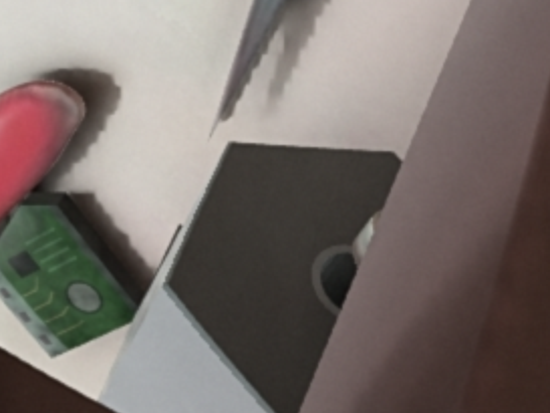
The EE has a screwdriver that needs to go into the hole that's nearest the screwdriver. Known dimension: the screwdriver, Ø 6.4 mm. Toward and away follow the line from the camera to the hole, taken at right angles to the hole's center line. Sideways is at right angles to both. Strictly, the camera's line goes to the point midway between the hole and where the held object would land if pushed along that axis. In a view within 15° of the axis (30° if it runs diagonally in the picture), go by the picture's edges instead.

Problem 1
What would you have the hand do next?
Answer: Tilt the screwdriver's back end 10° toward the camera, pivoting on its leading end. Then push it straight in.
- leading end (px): (376, 263)
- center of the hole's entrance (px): (354, 284)
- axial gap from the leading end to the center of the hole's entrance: 4.7 mm
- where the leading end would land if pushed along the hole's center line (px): (357, 285)
